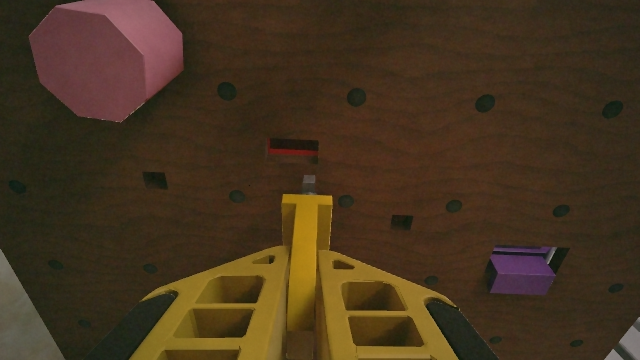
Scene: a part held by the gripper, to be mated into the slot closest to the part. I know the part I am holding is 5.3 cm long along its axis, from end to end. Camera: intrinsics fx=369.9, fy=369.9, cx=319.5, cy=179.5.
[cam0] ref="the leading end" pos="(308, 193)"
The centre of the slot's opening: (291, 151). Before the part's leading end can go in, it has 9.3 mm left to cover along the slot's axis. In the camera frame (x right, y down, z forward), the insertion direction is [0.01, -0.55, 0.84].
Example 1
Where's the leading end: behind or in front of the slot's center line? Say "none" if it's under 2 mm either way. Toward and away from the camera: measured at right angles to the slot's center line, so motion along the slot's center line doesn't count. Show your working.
Leading end at (308, 193), slot at (291, 151)
Gap along the axis ≈ 9.3 mm
Pushed straight in, it lands at (309, 178)
Its miss has a component of 25.3 px away from the viewer
Scale that way ≈ 2.47 px/mm
Offset = 25.3 / 2.47 = 10.2 mm
So: Behind
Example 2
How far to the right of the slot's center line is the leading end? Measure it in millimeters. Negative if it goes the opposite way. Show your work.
Leading end at (308, 193), slot at (291, 151)
Gap along the axis ≈ 9.3 mm
Pushed straight in, it lands at (309, 178)
Its miss has a component of 20.9 px to the right
Scale that way ≈ 2.89 px/mm
Offset = 20.9 / 2.89 = 7.2 mm
So: 7.2
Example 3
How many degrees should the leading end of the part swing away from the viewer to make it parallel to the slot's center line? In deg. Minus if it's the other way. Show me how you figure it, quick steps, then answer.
If it were straight, the part would be seen about 36° from end-on
It's seen about 39° from end-on
Its rear end leans 39 - 36 = 3° away from the viewer, so its leading end points toward the viewer
So: 3
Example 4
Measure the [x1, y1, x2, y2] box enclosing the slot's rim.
[264, 138, 319, 163]
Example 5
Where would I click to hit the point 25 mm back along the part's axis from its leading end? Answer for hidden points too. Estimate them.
(305, 250)
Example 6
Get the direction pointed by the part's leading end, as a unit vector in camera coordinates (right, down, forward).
[0.01, -0.60, 0.80]
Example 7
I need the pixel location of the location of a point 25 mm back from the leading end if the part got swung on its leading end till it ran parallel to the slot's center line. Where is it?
(305, 246)
